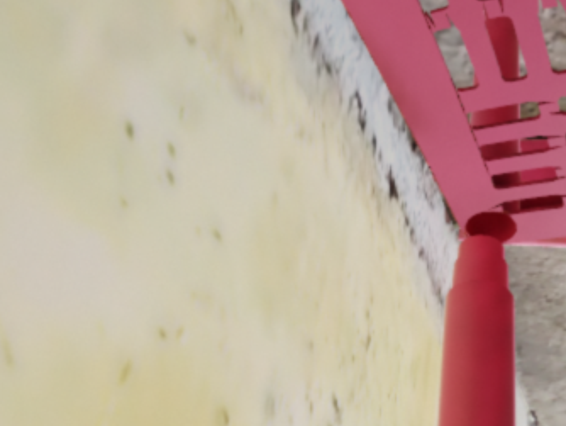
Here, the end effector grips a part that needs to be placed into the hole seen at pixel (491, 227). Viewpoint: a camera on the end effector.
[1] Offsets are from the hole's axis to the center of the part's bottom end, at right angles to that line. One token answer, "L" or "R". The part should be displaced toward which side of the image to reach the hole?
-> R
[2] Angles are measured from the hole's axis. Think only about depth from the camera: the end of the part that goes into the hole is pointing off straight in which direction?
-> Away from the camera
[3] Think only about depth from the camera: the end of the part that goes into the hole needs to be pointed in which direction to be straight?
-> Toward the camera
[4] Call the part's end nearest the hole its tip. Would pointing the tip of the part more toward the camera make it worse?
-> No
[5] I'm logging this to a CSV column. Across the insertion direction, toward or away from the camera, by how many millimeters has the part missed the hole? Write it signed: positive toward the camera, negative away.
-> 9.5
